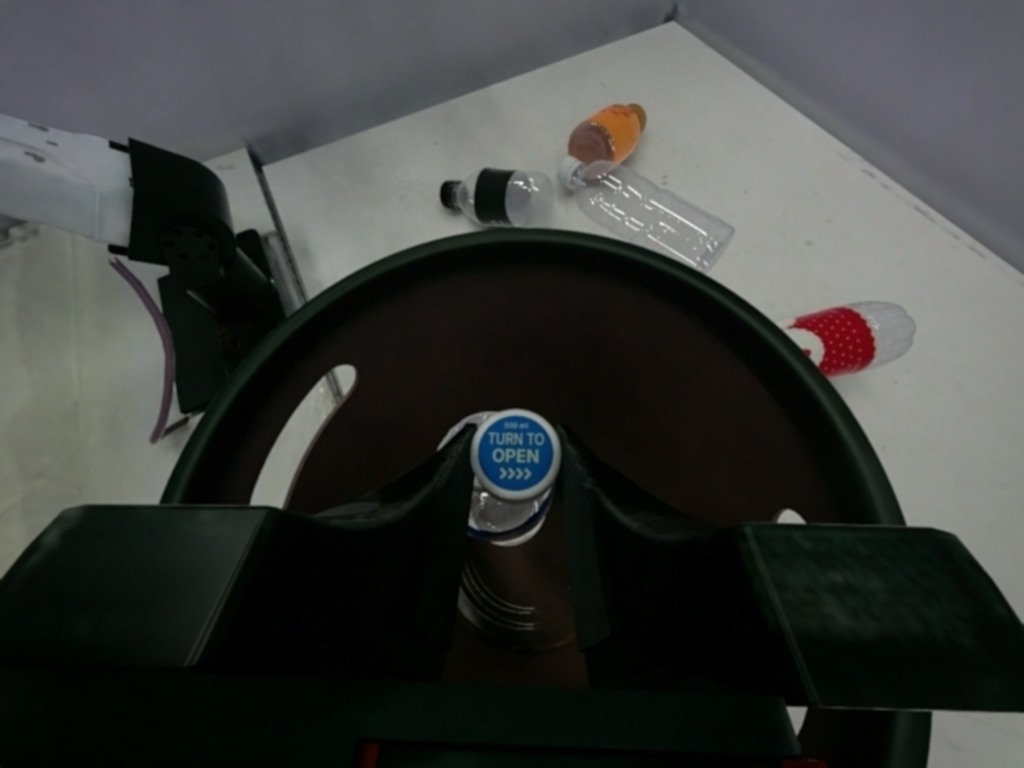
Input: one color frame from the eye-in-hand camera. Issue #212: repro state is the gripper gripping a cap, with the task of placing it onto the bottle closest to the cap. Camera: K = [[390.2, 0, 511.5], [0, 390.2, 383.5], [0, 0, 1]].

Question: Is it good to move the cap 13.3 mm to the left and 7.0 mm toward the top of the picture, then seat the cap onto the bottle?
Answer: Not yet. Tilt the cap's upper end 3.3° toward the top of the picture, pivoting on its bottom. Then make that move, and guide it straight on.
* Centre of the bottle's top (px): x=482, y=444
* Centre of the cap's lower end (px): x=516, y=459
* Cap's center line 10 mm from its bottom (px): x=515, y=454
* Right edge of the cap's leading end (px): x=559, y=459
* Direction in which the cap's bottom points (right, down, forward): [0.03, 0.36, 0.93]
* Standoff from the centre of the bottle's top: 4.6 mm
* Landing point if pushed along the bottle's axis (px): x=516, y=462
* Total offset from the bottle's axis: 15.0 mm
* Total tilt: 3.4°
